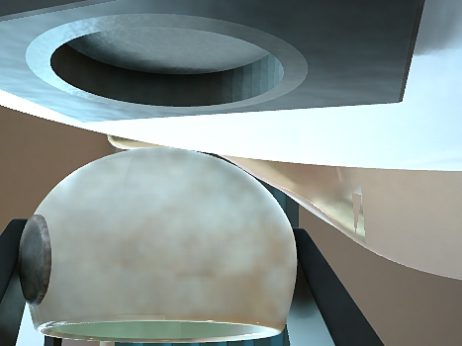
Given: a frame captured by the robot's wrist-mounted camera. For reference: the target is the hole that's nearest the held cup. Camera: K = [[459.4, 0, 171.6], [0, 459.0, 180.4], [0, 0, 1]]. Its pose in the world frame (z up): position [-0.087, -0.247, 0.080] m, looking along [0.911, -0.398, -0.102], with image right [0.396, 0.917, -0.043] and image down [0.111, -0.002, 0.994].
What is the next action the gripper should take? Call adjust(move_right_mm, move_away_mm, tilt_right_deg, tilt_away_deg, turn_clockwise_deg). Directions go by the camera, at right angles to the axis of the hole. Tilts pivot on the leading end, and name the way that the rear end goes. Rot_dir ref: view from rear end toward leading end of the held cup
adjust(0.3, 0.0, -2, 18, 0)
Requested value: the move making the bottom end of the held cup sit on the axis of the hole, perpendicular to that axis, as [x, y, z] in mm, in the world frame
[0.2, 0.2, 0.0]
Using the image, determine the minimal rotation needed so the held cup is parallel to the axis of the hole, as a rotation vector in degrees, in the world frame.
[9, 15, 0]
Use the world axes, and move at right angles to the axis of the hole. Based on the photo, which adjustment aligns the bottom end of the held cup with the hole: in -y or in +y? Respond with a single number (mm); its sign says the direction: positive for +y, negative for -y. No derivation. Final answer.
0.2
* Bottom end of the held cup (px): (161, 178)
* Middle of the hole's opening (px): (167, 76)
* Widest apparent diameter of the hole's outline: 233 px
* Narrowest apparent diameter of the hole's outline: 79 px
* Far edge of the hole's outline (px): (165, 106)
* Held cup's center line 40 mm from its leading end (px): (159, 332)
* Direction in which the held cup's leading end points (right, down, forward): [0.00, -0.92, 0.40]
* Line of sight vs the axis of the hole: 71°
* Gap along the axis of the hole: 28.4 mm
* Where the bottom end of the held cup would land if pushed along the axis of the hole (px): (166, 76)
